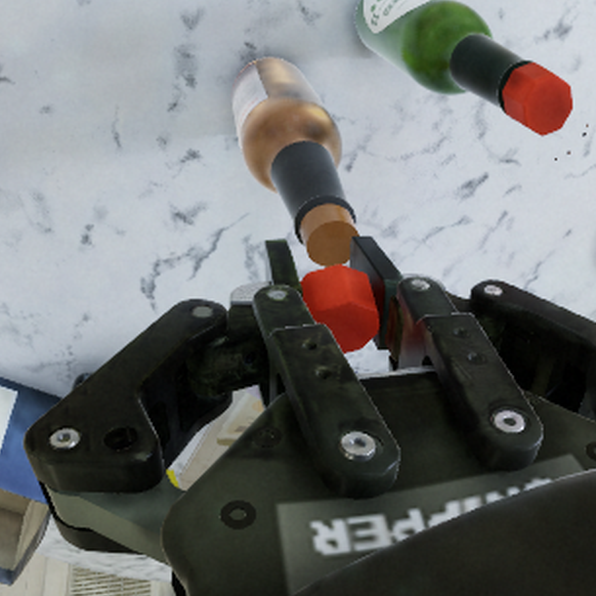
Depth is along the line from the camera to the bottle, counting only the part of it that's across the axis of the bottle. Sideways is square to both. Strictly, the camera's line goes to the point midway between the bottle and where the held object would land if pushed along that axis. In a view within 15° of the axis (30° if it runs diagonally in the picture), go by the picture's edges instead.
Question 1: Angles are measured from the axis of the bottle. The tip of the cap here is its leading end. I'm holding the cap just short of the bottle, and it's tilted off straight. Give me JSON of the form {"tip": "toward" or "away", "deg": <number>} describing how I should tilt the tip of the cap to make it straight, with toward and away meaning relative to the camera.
{"tip": "away", "deg": 6}

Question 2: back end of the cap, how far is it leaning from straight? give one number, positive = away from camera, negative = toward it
+6°

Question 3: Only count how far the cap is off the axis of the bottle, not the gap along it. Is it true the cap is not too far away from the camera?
Yes

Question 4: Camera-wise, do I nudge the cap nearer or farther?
farther

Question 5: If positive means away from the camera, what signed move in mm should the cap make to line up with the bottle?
+9.6 mm

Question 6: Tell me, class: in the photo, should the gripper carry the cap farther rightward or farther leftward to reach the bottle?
It should carry it farther rightward.

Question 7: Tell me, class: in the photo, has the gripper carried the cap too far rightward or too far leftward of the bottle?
It has carried it too far leftward.

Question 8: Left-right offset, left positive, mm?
6.3 mm
